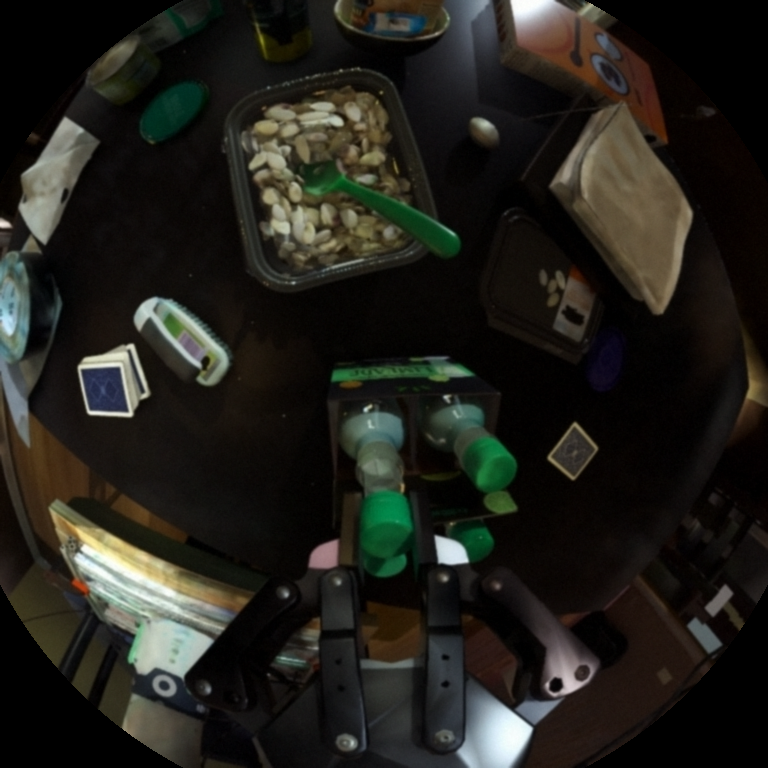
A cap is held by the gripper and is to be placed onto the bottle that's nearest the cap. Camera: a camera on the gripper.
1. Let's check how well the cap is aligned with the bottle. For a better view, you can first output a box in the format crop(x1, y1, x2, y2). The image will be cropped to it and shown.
crop(330, 460, 430, 560)
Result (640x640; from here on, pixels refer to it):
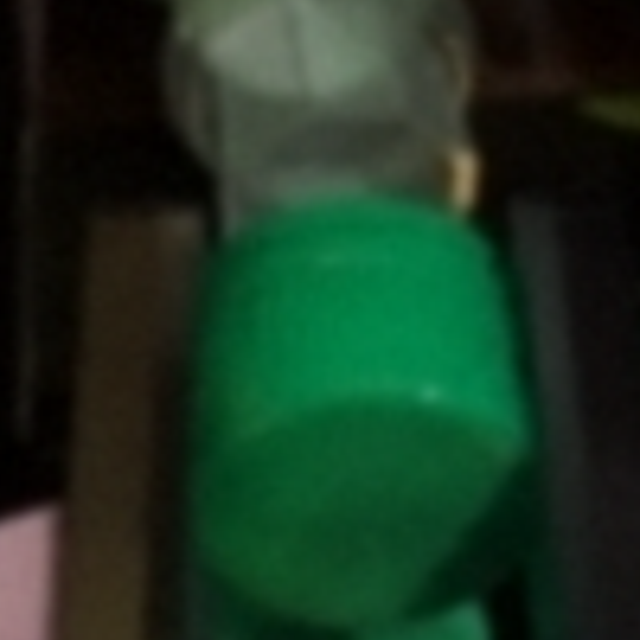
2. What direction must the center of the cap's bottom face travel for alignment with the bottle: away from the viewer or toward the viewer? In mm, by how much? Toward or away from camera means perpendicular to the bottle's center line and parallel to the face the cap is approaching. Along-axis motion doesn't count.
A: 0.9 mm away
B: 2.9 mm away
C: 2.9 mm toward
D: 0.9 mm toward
C
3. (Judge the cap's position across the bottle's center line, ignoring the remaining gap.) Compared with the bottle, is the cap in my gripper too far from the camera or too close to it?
It's too far from the camera.
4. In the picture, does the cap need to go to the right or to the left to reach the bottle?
It needs to go to the right.
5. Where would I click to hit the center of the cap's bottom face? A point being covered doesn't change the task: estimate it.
[353, 324]
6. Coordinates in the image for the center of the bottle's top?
[349, 205]
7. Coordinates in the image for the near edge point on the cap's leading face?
[326, 196]
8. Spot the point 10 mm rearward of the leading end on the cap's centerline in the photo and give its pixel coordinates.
[359, 419]
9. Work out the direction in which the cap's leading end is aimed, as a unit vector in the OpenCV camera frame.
[-0.04, -0.30, 0.95]
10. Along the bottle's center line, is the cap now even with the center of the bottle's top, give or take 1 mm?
No
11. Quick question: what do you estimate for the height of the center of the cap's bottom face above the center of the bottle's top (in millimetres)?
10.4
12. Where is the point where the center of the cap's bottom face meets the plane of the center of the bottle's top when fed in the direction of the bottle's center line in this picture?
[336, 237]
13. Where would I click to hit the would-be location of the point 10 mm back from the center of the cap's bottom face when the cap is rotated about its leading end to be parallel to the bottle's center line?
[371, 417]
